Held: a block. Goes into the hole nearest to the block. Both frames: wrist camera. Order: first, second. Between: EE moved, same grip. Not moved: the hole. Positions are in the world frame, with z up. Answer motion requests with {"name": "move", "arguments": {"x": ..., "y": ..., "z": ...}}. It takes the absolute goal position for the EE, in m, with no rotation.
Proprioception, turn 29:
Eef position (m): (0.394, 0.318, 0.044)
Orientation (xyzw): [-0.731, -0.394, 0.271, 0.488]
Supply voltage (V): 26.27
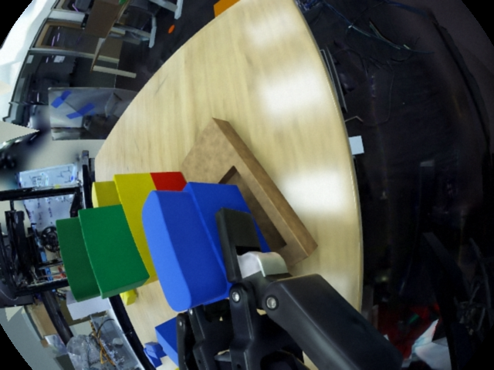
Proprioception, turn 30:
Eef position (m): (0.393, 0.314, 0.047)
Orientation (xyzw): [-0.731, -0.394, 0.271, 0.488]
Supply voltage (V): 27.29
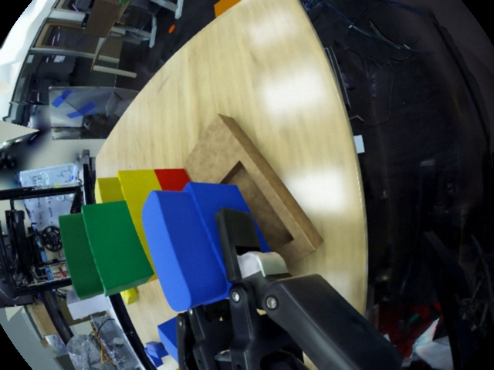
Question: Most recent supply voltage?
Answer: 27.29 V
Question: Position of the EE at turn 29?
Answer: (0.394, 0.318, 0.044)
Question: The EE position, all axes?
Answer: (0.393, 0.314, 0.047)
